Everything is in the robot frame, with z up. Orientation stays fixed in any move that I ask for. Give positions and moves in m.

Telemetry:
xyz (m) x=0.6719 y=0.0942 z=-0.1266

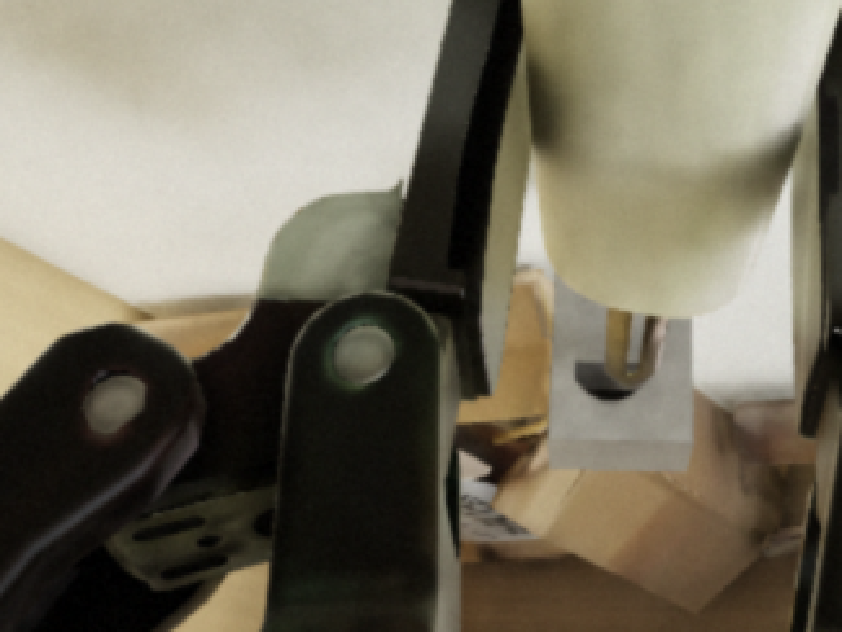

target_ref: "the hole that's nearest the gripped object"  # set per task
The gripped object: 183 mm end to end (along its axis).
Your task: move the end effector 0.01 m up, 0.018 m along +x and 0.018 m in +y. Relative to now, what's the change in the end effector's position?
x=0.0180 y=0.0180 z=0.0100
